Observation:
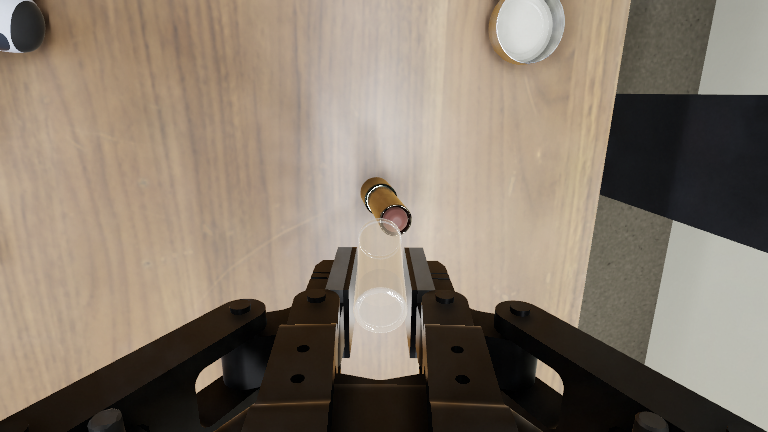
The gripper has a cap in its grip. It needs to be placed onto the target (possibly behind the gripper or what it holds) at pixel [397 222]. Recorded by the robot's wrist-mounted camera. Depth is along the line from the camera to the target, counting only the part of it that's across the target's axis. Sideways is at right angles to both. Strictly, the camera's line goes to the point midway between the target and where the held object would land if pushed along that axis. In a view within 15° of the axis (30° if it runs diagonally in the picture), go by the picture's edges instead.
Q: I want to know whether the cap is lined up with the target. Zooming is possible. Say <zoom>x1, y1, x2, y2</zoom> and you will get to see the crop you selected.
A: <zoom>320, 200, 420, 300</zoom>
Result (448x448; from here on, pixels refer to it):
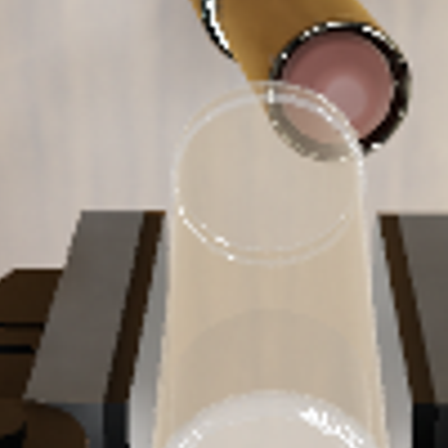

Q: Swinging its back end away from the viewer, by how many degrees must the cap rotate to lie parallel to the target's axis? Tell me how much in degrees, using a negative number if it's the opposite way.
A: -2

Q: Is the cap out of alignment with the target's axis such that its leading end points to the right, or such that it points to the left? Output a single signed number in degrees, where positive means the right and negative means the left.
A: 12
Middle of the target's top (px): (345, 101)
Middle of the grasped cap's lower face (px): (267, 167)
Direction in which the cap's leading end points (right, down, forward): [-0.01, -0.40, 0.92]
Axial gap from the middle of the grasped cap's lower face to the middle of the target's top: 8.1 mm
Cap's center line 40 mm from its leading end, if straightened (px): (354, 334)
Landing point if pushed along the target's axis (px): (254, 141)
